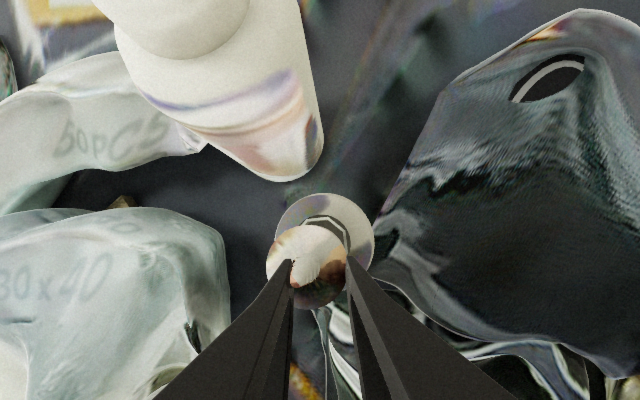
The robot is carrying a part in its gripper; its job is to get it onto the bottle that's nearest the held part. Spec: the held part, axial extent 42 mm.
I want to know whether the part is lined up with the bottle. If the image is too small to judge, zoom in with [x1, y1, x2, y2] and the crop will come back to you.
[240, 180, 410, 350]
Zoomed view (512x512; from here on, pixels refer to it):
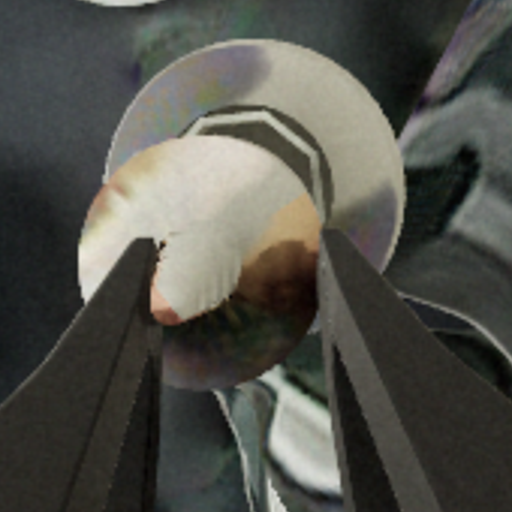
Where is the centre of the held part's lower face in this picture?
[210, 248]
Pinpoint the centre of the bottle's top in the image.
[240, 195]
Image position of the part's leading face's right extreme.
[323, 249]
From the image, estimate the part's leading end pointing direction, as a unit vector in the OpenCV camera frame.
[0.07, 0.09, 0.99]
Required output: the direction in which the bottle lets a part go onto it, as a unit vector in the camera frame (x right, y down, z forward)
[0.08, 0.12, 0.99]
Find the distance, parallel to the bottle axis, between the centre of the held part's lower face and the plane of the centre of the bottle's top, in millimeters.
Hard to tell from nearly end-on: roughly 0 to 15 mm. A side view would help.
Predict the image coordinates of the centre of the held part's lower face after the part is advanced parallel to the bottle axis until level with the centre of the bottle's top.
[218, 239]
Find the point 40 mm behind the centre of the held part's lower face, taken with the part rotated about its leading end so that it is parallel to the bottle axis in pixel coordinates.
[169, 291]
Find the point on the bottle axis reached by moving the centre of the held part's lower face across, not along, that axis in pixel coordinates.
[234, 199]
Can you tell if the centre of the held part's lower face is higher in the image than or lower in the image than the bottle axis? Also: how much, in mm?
Lower, 8.0 mm
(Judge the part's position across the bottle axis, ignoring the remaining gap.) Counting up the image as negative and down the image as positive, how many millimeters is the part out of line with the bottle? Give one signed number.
+8.0 mm
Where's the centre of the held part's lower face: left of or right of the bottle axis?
Left
